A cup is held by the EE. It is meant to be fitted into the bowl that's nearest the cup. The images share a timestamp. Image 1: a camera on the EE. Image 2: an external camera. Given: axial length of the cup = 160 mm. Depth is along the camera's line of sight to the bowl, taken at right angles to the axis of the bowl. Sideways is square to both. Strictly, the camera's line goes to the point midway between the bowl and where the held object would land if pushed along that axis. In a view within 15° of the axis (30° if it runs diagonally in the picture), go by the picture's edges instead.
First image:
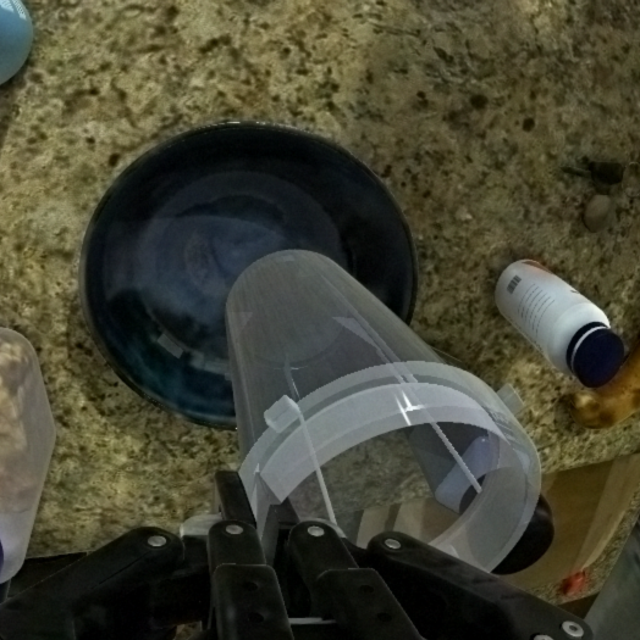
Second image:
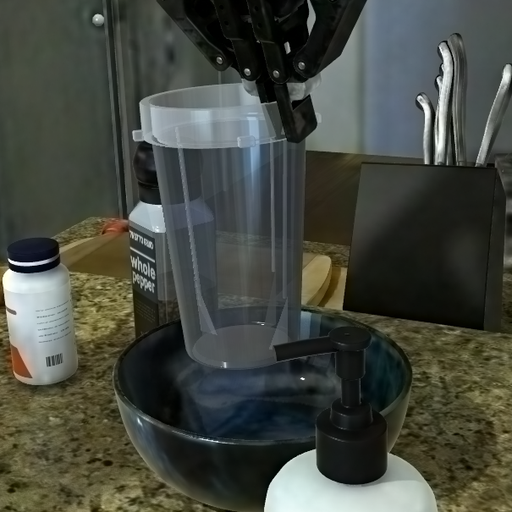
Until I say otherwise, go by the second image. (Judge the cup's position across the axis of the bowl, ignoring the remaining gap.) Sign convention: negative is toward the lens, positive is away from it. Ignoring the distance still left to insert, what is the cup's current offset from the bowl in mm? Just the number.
18.2

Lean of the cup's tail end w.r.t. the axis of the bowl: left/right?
left

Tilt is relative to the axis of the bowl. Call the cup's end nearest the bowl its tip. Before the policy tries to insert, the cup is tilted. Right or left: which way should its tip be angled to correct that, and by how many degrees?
Left, 2 degrees
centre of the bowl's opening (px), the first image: [255, 293]
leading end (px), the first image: [291, 311]
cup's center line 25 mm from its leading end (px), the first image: [302, 332]
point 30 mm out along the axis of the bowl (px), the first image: [264, 316]
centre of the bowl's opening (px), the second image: [259, 364]
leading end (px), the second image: [242, 347]
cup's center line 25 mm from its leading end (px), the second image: [240, 310]
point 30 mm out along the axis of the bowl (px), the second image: [258, 320]
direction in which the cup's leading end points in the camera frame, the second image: [0.07, 0.96, 0.26]
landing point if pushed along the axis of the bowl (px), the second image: [243, 352]
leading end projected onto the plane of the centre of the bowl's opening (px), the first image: [289, 308]

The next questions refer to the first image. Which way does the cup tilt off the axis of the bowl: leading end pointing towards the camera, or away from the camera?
towards

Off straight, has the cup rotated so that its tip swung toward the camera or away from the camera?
Toward the camera
